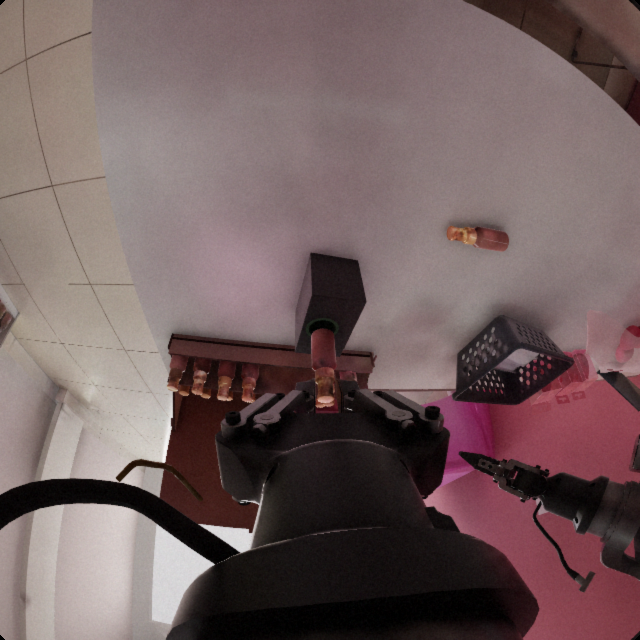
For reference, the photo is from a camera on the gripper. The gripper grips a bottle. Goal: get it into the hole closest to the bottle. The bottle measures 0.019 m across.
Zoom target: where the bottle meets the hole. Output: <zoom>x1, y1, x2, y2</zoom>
<zoom>260, 290, 380, 410</zoom>
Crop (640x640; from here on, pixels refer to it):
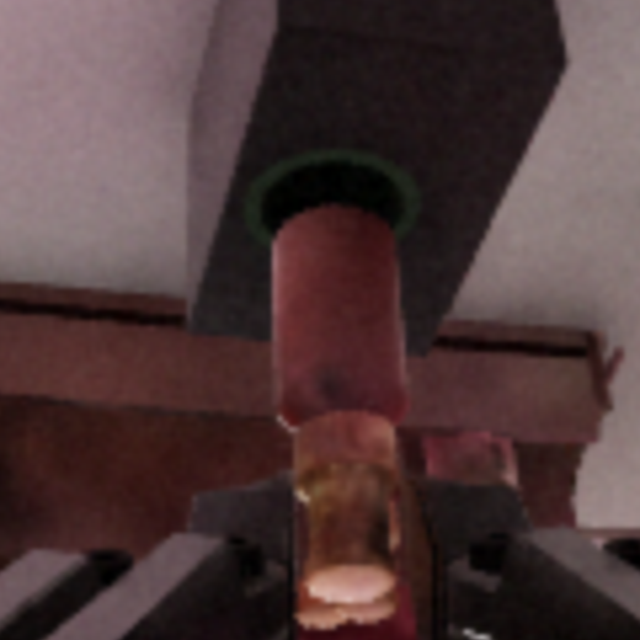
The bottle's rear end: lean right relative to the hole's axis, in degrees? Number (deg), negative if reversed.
0
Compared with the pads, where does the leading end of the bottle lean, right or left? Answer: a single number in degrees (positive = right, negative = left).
-1
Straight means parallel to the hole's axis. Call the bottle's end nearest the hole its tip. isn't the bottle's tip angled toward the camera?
yes
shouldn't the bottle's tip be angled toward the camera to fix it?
no
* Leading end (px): [333, 237]
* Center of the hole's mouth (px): [331, 208]
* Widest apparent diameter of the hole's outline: 143 px
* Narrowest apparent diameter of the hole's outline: 91 px
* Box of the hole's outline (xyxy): [260, 161, 403, 253]
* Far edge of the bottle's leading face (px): [335, 271]
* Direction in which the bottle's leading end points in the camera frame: [-0.04, -0.78, 0.62]
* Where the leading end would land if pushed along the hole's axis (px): [332, 217]
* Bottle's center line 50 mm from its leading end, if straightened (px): [350, 524]
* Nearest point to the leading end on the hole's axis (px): [333, 229]
